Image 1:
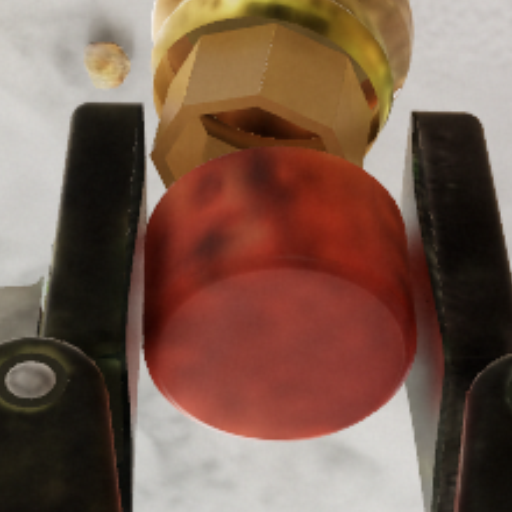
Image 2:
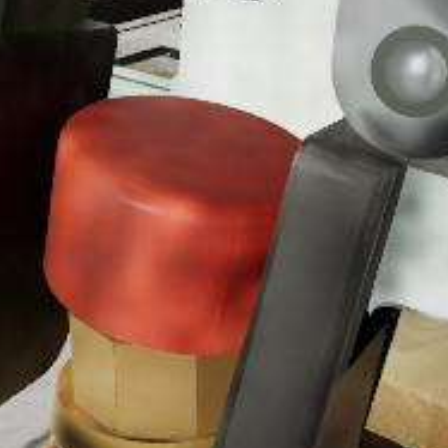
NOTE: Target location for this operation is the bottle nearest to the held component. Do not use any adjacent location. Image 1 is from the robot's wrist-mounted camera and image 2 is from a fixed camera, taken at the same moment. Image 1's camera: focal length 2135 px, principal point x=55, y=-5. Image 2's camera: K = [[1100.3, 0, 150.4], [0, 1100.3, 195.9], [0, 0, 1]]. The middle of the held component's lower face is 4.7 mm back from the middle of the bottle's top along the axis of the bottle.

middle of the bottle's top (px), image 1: x=253, y=171
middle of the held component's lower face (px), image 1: x=274, y=243
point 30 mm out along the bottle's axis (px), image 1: x=194, y=421
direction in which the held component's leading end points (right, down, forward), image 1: [0.03, -0.62, 0.78]
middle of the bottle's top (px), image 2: x=166, y=298
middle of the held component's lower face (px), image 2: x=172, y=278
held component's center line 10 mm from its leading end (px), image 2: x=191, y=184
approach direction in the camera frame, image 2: [0.03, 0.92, 0.38]
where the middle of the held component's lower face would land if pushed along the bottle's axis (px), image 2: x=173, y=323
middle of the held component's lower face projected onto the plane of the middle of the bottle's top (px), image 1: x=282, y=207

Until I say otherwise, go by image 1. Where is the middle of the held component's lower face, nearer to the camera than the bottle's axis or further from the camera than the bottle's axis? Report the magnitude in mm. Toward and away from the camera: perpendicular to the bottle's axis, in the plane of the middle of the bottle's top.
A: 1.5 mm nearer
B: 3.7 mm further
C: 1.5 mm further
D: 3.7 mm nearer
B

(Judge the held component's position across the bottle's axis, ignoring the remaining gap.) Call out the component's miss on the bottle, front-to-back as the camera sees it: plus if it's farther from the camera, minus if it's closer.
+3.7 mm

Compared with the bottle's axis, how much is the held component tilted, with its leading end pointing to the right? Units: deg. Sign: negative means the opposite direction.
-11

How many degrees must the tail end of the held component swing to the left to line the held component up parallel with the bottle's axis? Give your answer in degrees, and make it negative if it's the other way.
11

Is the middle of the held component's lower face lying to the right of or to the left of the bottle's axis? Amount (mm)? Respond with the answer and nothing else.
3.4 mm right

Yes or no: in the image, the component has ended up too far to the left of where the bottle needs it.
No

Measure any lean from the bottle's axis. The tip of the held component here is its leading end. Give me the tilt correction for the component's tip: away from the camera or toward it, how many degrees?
Toward the camera, 3°

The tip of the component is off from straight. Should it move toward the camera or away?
toward
